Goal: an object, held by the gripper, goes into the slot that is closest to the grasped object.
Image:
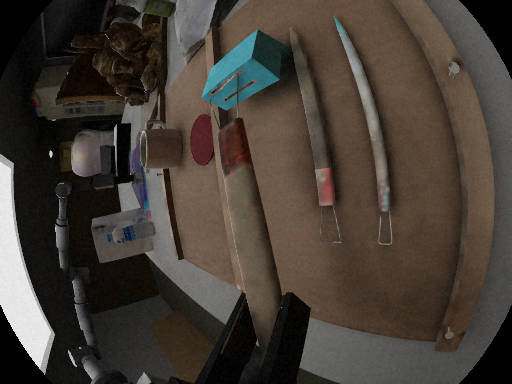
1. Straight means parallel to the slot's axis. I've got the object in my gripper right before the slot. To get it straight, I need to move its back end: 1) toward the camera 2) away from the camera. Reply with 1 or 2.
2

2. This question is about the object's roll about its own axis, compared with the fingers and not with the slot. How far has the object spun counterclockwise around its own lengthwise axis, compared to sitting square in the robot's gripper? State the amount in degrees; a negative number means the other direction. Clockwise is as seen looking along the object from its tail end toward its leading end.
3

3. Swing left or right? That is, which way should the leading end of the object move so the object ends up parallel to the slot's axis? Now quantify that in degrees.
Right, 16°

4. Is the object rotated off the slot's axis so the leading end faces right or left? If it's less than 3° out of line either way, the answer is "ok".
Left

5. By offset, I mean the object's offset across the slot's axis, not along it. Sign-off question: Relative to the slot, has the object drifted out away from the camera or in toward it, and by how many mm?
In toward the camera, 3 mm

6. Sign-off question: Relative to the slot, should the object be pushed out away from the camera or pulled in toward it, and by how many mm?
Out away from the camera, 3 mm
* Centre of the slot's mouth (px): (224, 83)
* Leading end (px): (222, 86)
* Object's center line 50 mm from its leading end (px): (230, 129)
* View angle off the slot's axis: 48°
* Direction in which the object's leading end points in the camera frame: [-0.21, -0.94, 0.27]
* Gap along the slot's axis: 7 mm
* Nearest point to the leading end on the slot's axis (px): (222, 88)
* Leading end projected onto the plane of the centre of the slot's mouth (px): (224, 81)
